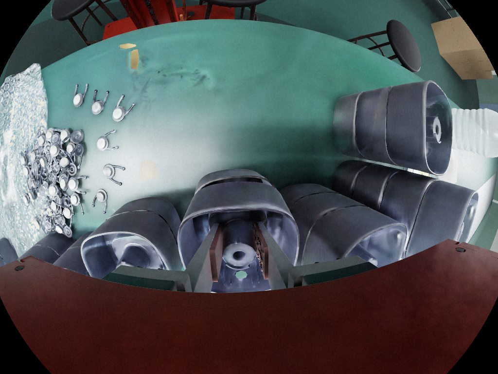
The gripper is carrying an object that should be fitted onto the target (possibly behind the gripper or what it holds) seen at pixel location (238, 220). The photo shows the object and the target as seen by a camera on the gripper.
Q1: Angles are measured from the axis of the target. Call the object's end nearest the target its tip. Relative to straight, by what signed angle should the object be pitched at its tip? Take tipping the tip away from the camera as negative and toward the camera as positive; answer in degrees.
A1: -6°

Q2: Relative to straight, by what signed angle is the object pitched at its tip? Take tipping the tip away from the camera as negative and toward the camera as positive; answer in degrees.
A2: +6°

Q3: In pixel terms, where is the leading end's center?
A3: (238, 225)

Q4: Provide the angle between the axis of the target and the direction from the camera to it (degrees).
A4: 26°

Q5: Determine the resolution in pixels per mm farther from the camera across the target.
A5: 1.0

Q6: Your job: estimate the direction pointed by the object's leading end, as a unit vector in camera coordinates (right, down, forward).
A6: [-0.07, -0.39, 0.92]

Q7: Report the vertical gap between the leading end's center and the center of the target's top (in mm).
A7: 10.1 mm

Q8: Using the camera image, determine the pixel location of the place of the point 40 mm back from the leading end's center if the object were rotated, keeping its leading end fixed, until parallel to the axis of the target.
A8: (247, 250)

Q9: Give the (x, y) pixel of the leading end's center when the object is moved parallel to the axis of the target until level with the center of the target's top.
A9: (236, 220)
